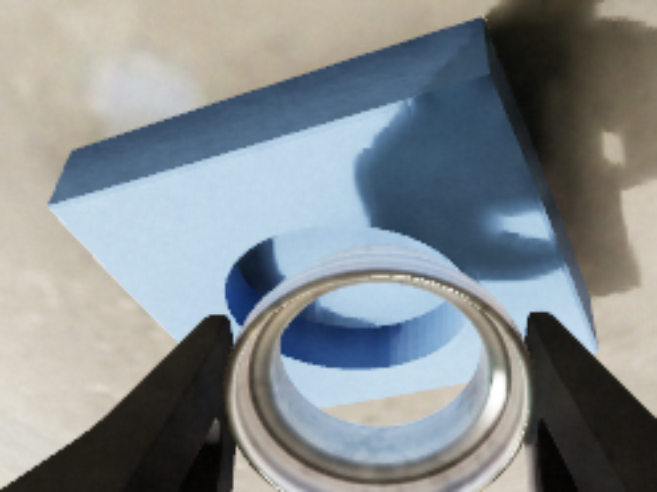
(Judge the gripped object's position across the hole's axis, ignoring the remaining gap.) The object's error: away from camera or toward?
Toward the camera.
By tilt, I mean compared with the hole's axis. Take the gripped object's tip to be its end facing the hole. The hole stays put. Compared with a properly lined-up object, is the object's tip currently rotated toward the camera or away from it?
The tip is rotated 27° away from the camera.
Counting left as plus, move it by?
5.7 mm
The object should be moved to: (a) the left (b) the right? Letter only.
a
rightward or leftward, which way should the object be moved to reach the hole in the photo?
leftward
